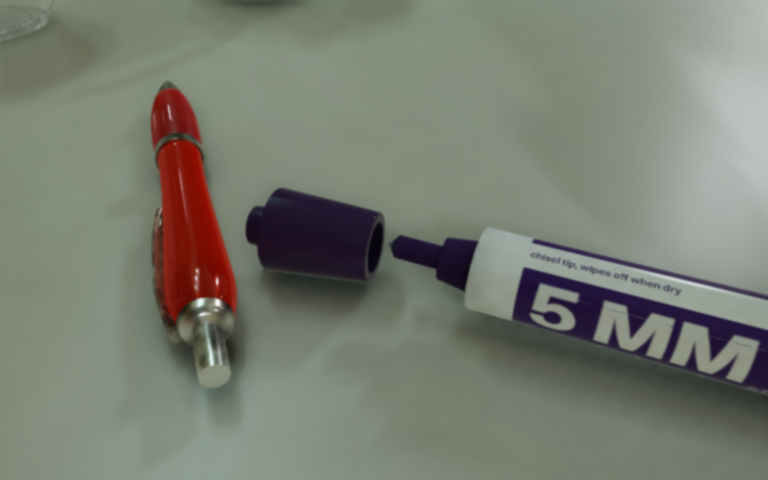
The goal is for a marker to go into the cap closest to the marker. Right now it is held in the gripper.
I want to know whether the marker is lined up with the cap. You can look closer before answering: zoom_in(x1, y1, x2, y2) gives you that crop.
zoom_in(320, 140, 550, 370)
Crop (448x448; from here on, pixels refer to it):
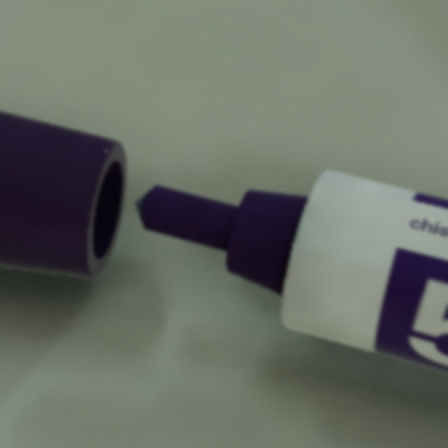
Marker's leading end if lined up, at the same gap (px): (138, 215)
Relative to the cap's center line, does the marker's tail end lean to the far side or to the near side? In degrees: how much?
Near side, 3°
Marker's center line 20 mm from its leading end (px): (313, 250)
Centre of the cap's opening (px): (108, 210)
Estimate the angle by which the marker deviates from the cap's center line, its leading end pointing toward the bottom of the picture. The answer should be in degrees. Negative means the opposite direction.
-4
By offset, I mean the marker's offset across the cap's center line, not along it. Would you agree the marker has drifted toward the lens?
Yes
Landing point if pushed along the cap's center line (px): (102, 196)
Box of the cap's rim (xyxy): [92, 160, 122, 259]
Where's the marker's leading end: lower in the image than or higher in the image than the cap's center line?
Higher
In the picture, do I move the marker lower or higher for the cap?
Move it lower in the picture.
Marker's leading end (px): (134, 202)
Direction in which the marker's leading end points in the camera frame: [-0.93, -0.25, 0.29]
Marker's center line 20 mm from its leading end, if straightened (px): (317, 236)
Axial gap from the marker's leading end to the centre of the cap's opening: 3.6 mm
